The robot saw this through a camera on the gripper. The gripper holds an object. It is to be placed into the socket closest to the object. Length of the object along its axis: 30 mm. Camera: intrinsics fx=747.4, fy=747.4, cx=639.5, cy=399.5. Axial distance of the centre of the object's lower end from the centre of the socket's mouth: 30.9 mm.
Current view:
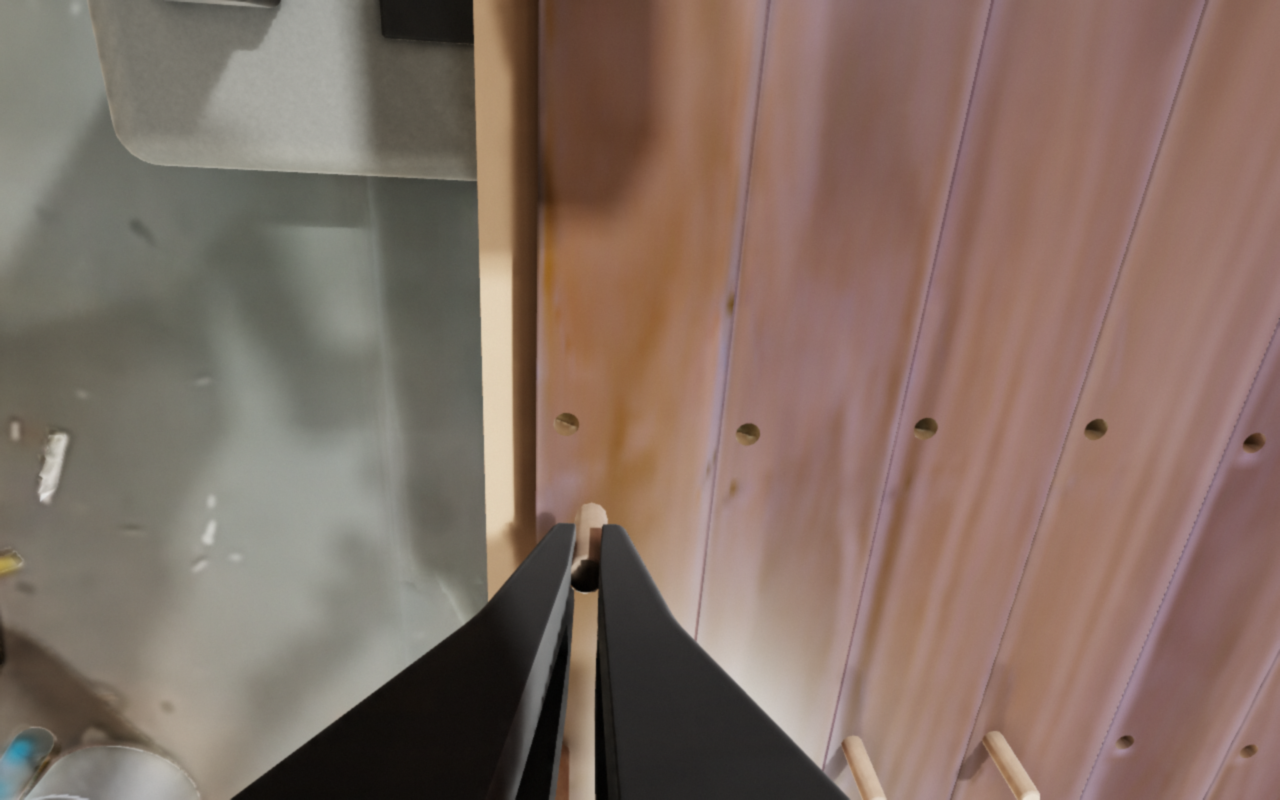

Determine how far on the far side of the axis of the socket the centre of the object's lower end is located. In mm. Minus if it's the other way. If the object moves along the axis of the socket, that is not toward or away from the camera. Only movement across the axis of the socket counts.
+3.4

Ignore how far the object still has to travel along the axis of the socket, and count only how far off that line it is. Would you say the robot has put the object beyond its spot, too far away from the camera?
Yes

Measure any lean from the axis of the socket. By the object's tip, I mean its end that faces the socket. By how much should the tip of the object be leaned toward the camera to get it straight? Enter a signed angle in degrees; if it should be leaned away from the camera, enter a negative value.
17.2°

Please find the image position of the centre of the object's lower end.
(591, 517)

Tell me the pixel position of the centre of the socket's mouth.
(566, 424)

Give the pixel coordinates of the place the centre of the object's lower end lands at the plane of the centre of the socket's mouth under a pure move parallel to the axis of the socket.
(588, 438)

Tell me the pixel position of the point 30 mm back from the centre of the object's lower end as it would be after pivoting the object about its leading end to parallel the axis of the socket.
(595, 633)

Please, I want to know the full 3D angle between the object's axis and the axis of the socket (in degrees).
17.4 degrees
